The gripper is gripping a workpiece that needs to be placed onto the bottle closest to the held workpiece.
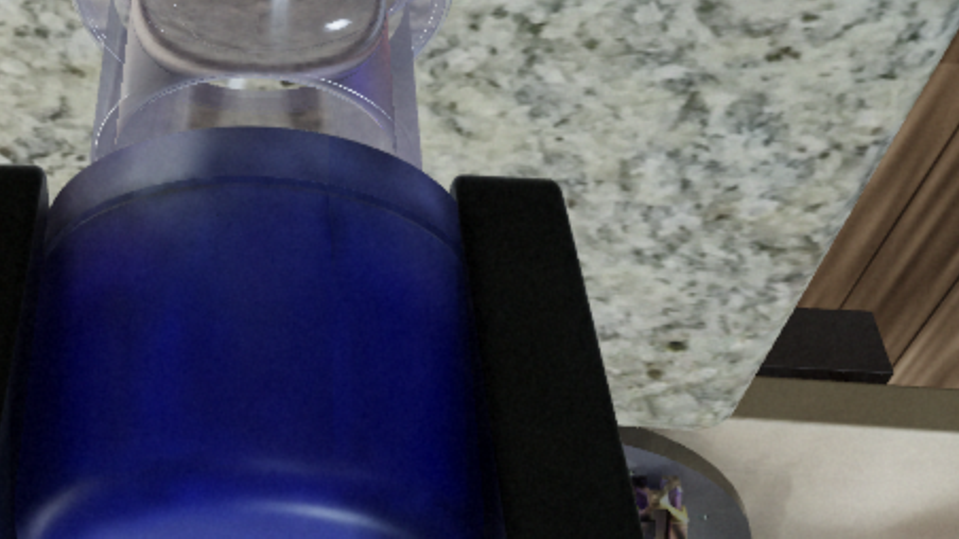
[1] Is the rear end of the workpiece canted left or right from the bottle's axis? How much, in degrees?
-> 0 degrees
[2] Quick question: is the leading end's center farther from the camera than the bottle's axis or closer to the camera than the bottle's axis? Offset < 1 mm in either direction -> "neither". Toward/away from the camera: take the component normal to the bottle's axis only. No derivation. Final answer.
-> neither
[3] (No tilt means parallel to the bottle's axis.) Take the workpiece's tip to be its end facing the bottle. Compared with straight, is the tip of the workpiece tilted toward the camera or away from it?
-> The tip is tilted 4° toward the camera.
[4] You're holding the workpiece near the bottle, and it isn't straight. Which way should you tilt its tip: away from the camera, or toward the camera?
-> away
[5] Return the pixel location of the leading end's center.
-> (255, 244)
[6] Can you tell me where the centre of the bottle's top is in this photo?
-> (254, 170)
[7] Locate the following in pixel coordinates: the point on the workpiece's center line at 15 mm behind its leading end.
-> (252, 449)
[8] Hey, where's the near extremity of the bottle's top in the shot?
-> (256, 60)
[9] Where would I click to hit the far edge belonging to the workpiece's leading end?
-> (253, 342)
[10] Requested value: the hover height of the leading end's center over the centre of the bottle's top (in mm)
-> 6.9
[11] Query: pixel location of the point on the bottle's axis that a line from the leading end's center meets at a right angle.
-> (252, 247)
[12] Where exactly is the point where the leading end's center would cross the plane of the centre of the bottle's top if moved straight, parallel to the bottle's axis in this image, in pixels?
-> (257, 167)
